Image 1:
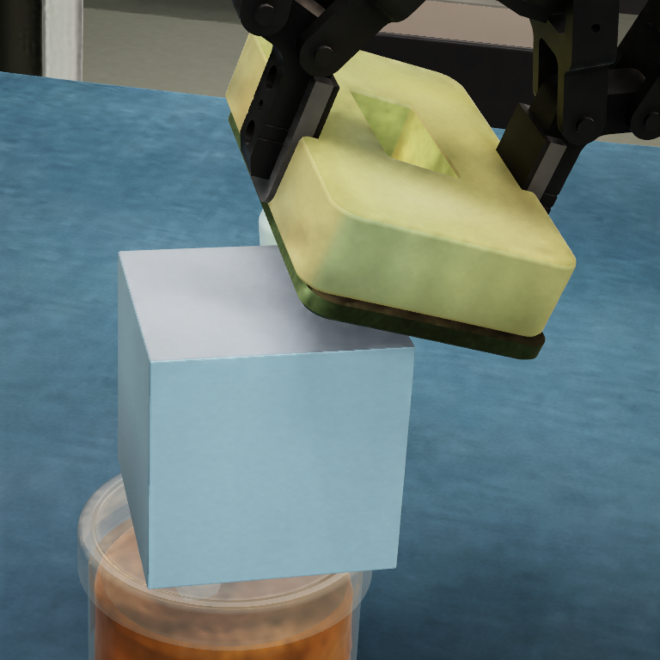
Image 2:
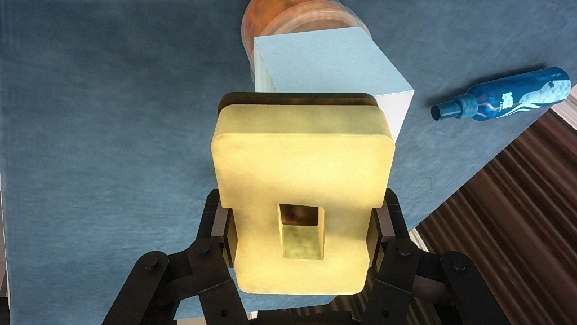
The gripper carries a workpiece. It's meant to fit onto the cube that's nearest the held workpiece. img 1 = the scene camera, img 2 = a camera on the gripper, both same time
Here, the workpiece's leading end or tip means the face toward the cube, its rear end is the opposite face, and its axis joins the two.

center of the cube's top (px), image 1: (259, 296)
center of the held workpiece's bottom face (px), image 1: (372, 230)
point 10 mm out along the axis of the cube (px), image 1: (261, 262)
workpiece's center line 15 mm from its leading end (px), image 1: (393, 184)
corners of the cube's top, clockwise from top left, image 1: (116, 250), (353, 240), (418, 346), (148, 361)
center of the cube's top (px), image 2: (341, 149)
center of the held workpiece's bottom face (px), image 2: (298, 185)
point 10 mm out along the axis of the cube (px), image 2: (348, 162)
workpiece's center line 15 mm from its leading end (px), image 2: (298, 206)
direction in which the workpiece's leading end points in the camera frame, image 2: [0.01, -0.64, 0.76]
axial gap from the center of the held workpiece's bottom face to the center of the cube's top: 1.76 cm
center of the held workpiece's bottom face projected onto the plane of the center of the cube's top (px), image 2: (288, 160)
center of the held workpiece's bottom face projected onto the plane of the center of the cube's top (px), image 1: (368, 289)

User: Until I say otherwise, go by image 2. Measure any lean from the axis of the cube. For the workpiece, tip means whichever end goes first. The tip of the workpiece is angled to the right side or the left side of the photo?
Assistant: It is angled to the right side.

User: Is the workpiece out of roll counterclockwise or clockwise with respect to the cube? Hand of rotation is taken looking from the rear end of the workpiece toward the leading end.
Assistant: counterclockwise

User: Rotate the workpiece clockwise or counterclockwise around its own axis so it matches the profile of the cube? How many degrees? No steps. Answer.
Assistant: 2° clockwise

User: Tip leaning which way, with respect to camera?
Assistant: Away from the camera.

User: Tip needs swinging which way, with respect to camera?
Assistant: Toward the camera.

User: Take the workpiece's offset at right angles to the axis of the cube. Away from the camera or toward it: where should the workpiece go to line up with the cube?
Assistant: Away from it

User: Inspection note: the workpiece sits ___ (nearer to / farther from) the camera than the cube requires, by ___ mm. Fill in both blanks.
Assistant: Nearer to, 10.4 mm
